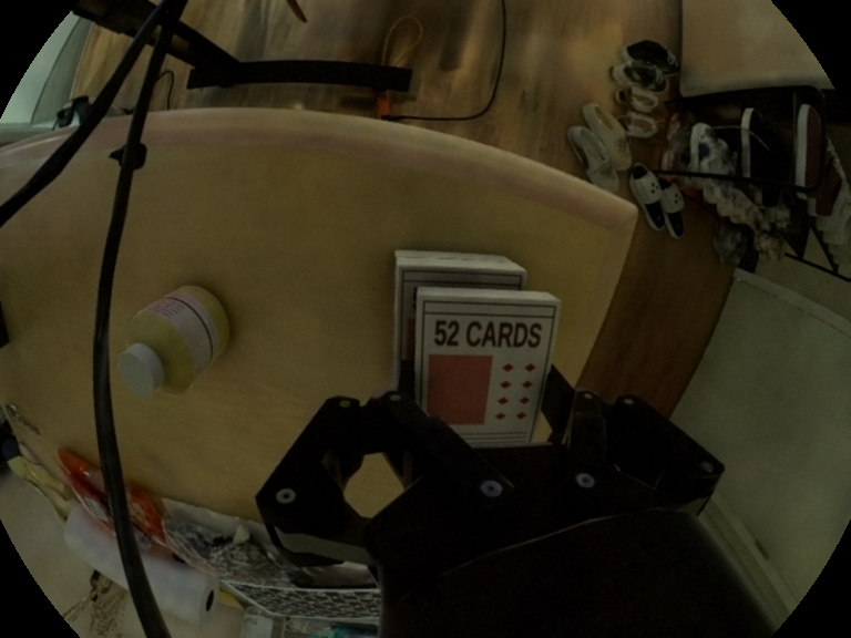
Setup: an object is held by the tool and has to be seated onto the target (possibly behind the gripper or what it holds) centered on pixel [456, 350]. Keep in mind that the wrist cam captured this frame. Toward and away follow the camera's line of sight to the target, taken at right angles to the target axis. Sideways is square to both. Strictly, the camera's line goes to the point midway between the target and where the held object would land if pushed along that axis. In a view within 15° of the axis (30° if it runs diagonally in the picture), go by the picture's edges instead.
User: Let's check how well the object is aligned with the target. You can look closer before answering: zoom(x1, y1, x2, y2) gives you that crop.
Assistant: zoom(350, 170, 670, 490)
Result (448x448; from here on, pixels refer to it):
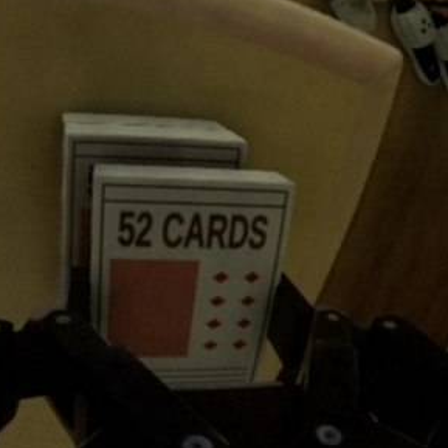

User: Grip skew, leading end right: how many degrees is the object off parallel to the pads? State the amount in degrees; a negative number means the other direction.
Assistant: 0

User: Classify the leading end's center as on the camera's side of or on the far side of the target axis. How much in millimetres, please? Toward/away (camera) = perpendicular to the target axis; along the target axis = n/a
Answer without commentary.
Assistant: far side, 12.7 mm

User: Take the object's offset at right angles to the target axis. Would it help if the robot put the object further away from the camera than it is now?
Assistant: No

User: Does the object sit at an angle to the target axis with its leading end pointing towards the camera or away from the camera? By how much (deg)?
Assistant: away, 7 deg

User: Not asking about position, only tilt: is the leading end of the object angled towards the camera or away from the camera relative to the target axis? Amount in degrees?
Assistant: away, 7 deg

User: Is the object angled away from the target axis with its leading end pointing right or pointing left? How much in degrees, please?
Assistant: right, 2 deg

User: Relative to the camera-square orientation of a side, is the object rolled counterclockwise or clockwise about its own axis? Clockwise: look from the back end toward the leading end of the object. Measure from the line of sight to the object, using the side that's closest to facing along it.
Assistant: clockwise

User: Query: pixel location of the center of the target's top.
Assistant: x=148, y=253

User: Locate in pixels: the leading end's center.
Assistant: x=178, y=285

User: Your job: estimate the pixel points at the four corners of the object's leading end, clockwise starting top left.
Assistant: x=94, y=163, x=276, y=171, x=240, y=378, x=88, y=379

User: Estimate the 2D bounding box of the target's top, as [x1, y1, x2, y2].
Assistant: [60, 132, 249, 347]

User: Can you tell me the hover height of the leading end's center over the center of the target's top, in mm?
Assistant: 8.7 mm

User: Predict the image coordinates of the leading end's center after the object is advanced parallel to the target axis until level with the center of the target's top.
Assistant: x=173, y=274

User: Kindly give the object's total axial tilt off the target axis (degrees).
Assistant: 7 deg
